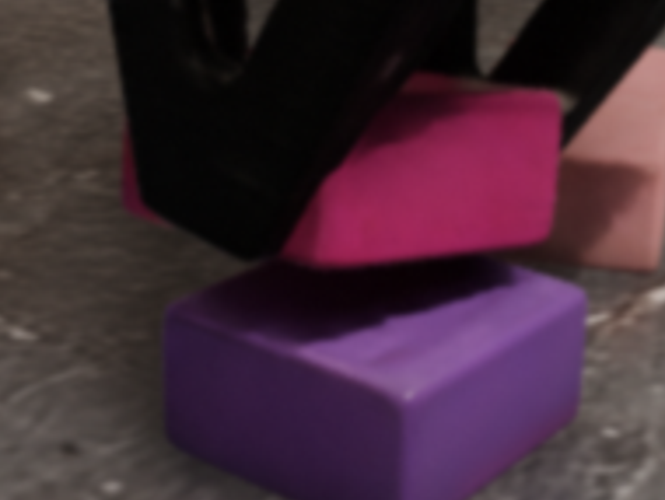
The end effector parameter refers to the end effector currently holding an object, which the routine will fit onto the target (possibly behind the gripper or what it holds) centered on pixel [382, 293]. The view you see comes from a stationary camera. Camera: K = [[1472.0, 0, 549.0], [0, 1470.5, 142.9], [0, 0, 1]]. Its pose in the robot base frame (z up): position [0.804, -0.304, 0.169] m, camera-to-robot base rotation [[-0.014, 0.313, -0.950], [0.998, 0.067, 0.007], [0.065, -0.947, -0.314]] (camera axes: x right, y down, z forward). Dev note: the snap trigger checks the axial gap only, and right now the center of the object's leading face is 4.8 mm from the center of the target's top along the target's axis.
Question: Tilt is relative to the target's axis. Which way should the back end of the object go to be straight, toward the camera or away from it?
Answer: Toward the camera, by 12°.
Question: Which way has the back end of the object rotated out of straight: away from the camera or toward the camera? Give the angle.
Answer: Away from the camera, 12°
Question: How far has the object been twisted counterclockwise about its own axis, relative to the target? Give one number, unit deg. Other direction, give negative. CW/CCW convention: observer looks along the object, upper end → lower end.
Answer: -9
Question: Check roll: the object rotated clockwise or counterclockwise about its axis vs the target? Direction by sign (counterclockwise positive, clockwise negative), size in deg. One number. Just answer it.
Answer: -9
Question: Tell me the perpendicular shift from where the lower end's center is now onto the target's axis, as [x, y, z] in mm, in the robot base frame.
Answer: [3.5, 5.0, 0.0]
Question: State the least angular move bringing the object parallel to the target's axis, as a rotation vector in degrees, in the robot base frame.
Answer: [1, 12, 0]
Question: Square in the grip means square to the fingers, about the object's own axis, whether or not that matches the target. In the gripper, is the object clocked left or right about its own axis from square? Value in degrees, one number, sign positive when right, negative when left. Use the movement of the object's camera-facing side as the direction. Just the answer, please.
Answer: -11
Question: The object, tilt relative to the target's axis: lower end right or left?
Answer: Left
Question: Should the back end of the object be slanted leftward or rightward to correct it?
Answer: It should be slanted leftward.
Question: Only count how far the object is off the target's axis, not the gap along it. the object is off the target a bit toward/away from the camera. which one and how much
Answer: away, 4.1 mm
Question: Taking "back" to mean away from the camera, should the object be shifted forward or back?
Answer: forward
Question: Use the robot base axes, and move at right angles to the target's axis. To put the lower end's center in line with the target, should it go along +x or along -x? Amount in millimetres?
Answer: +x, 3.5 mm
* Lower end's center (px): (337, 230)
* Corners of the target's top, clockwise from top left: (155, 301), (363, 213), (593, 285), (408, 398)
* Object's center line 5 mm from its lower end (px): (341, 180)
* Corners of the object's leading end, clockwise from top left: (114, 213), (349, 198), (554, 246), (320, 274)
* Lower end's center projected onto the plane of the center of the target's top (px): (336, 275)
